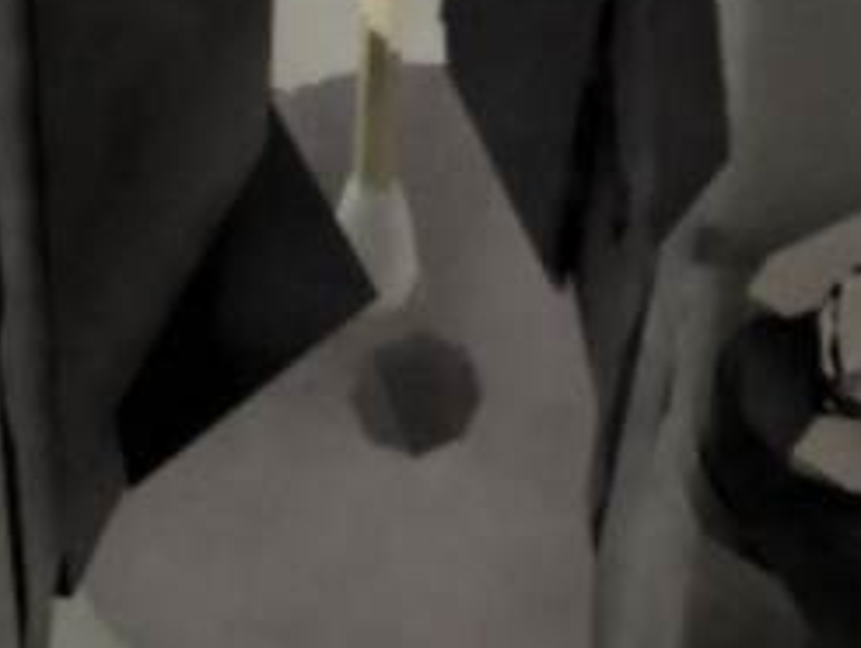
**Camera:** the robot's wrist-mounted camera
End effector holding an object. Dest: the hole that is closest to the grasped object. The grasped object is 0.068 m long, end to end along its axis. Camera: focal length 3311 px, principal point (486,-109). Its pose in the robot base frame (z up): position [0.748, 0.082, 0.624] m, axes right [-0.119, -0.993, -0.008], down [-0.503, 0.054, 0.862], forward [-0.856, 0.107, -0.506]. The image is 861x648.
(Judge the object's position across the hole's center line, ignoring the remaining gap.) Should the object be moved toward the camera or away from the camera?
toward the camera
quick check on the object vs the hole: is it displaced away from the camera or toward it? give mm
away from the camera, 4 mm
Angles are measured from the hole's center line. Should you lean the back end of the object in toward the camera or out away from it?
toward
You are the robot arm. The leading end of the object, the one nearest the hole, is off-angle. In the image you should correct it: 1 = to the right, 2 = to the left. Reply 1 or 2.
1
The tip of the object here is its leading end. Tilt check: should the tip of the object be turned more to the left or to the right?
right
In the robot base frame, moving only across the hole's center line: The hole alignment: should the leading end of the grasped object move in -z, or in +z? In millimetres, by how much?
+z, 3 mm
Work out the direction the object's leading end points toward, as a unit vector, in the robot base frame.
[-0.96, 0.17, 0.22]
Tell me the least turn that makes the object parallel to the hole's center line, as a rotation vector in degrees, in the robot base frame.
[0, -13, 10]
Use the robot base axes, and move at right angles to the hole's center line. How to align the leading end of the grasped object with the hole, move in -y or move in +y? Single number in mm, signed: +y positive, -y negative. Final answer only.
-3
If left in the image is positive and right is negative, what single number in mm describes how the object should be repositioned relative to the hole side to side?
-1 mm
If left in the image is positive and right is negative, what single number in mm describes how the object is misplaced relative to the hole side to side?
+1 mm
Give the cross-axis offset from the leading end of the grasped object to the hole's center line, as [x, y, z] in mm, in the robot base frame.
[0.0, -2.5, 3.2]
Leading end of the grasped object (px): (366,329)
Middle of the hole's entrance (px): (417,394)
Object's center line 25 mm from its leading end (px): (383,16)
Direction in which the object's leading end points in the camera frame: [-0.06, 0.68, 0.73]
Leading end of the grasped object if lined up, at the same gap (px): (413,384)
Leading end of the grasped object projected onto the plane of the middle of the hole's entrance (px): (370,339)
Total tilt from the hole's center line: 16 degrees
